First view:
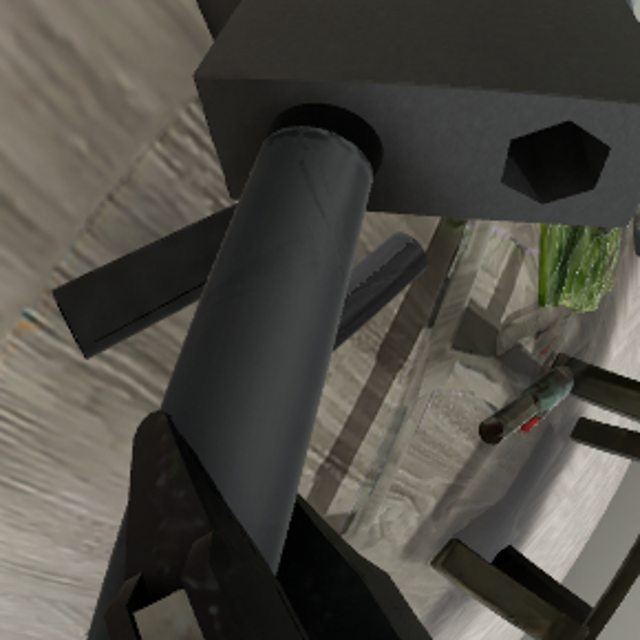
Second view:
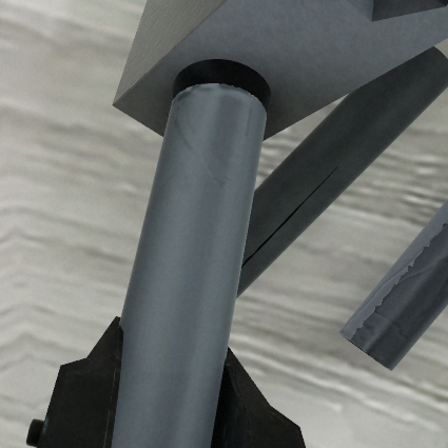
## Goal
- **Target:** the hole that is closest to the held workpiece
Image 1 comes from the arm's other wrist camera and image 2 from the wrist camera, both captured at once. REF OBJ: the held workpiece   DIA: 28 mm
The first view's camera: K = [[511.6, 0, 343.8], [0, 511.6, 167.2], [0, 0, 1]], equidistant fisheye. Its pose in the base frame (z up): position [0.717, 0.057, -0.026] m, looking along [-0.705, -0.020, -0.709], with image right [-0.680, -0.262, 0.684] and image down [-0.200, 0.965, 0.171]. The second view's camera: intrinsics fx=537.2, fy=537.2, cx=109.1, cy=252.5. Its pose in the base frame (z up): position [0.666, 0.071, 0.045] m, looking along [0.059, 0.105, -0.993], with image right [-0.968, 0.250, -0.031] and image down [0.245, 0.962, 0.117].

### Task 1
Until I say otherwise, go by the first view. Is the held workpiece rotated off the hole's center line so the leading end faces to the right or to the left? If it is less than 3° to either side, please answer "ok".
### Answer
ok
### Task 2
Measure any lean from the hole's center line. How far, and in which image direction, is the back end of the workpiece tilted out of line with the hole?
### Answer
2° to the left
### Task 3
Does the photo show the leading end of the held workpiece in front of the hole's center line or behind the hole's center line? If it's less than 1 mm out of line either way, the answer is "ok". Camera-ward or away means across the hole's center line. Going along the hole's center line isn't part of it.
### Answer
behind
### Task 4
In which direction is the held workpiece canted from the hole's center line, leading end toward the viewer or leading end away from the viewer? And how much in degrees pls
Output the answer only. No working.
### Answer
5° toward
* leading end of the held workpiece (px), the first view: (316, 166)
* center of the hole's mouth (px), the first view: (324, 149)
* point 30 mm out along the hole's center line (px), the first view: (298, 249)
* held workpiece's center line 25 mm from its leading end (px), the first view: (288, 254)
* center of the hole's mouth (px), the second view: (220, 96)
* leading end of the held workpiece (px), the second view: (218, 113)
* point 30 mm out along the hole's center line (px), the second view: (201, 180)
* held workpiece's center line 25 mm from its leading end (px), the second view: (202, 187)
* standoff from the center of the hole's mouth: 4.8 mm
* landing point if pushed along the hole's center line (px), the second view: (220, 100)
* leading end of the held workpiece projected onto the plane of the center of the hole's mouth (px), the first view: (319, 152)
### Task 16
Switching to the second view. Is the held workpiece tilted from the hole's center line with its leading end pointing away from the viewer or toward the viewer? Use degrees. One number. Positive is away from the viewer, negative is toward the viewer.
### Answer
-5
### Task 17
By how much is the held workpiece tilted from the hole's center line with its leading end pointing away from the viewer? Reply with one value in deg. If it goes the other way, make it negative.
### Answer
-5
